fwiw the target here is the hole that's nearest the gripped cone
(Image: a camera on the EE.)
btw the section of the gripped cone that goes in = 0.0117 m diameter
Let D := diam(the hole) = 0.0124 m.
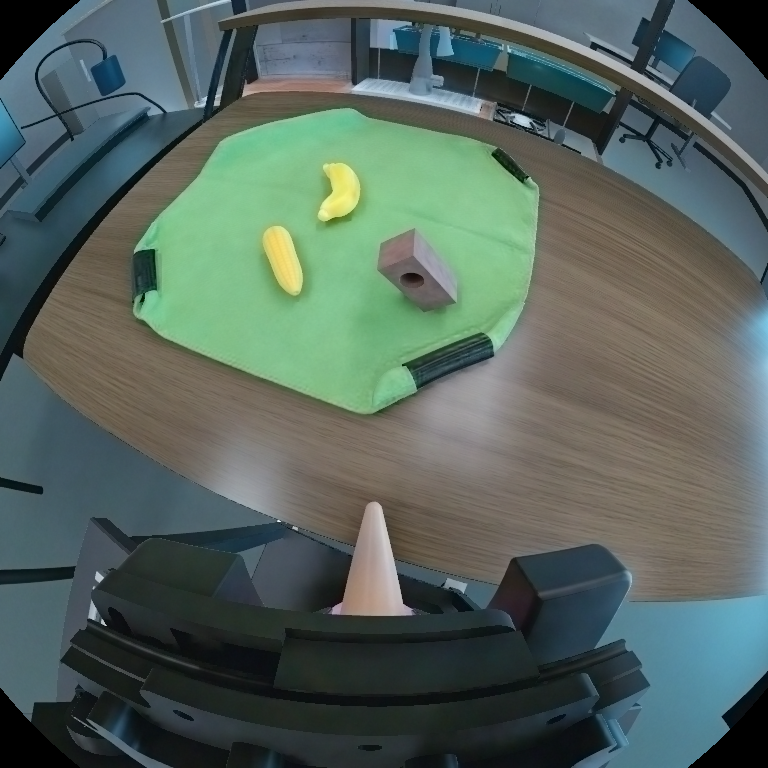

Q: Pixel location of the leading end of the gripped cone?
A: [373, 501]
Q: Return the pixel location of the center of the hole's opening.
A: [411, 280]
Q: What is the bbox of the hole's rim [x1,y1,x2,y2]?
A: [399, 272, 424, 288]
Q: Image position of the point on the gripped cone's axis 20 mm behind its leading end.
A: [373, 549]
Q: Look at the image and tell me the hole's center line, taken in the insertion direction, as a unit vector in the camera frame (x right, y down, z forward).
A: [0.09, -0.93, 0.35]
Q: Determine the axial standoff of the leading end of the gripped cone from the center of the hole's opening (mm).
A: 104.4
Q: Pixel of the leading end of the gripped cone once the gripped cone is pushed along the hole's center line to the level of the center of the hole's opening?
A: [395, 278]
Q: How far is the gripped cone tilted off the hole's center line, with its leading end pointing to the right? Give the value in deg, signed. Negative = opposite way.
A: -4
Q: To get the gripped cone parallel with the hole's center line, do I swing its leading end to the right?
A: yes
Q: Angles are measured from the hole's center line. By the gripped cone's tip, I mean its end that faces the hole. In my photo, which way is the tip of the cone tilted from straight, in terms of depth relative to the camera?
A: Toward the camera
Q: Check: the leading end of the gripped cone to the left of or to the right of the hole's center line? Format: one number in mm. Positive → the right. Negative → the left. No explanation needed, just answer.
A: -8.1
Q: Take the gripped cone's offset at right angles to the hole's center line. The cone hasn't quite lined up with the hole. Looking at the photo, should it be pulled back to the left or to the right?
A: It should be pulled back to the right.
